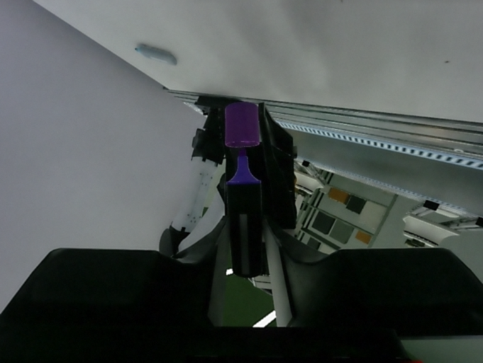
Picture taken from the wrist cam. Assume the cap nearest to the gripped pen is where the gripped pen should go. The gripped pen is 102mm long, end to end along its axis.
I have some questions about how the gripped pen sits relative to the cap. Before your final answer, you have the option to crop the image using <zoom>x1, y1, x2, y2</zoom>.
<zoom>200, 120, 300, 220</zoom>
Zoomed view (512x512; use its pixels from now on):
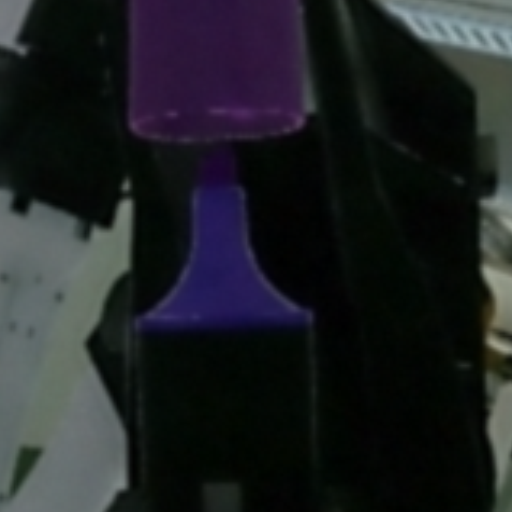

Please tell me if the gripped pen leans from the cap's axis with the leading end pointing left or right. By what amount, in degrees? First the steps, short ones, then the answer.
Leading end at (217, 146)
50 mm back along its center line: (229, 467)
If it were straight, that would be at (224, 472)
The difference has a component of 5.7 px right
At about 6.5 px/mm, that's 5.7 / 6.5 = 0.9 mm
Its tail end leans asin(0.9 / 50) = 1° that way, so its leading end points left
So: Left, 1°

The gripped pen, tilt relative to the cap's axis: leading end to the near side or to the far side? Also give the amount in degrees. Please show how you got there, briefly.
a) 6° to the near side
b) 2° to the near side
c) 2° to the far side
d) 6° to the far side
If it were straight, the gripped pen would be seen about 76° from end-on
It's seen about 82° from end-on
Its tail end leans 82 - 76 = 6° to the far side, so its leading end points to the near side
So: a
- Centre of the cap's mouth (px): (217, 125)
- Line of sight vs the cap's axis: 74°
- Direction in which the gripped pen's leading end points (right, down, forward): [-0.04, -1.00, -0.03]
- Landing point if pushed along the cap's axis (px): (217, 126)
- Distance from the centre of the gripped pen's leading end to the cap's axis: 0.3 mm
